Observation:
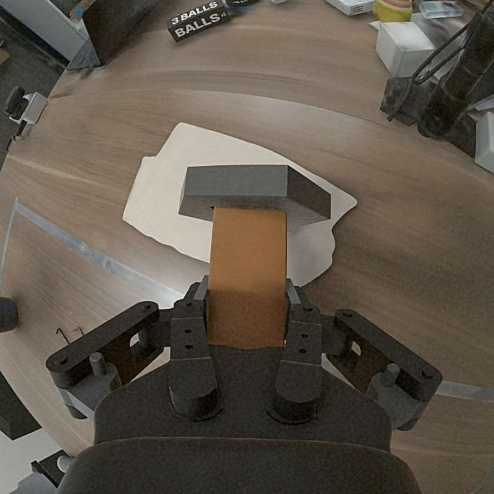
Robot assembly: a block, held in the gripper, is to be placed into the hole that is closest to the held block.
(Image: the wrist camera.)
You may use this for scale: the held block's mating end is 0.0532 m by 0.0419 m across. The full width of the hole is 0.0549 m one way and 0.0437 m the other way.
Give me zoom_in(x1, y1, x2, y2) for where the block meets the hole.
zoom_in(100, 160, 340, 400)
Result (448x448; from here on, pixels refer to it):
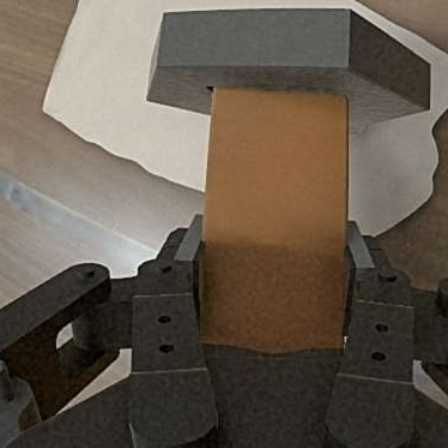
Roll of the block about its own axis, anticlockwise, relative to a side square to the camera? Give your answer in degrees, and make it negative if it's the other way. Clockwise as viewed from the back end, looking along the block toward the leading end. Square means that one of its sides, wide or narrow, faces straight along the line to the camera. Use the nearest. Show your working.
Across its leading end, its midline runs from (221, 112) to (337, 120)
Square to the camera, that would run from (221, 112) to (337, 120)
So it's rolled about 0°
Answer: 0
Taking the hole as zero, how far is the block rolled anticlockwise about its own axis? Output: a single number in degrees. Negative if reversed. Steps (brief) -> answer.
Across its leading end, its midline runs from (221, 112) to (337, 120)
Matched to the hole, that would run from (223, 116) to (337, 116)
So it's rolled about 11° clockwise
Answer: -11
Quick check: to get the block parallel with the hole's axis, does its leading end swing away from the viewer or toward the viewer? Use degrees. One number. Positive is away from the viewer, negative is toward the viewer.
-9
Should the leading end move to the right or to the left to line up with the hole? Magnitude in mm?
Left, 0.2 mm
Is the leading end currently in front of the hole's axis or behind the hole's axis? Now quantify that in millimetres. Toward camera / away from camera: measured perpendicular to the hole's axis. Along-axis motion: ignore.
Hard to tell from this view: somewhere between 19.0 mm in front and 9.0 mm in front. A closer look or another angle would help.
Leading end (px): (279, 116)
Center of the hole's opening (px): (279, 104)
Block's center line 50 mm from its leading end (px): (269, 258)
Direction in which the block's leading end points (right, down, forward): [0.07, -0.97, 0.24]
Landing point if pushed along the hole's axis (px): (281, 94)
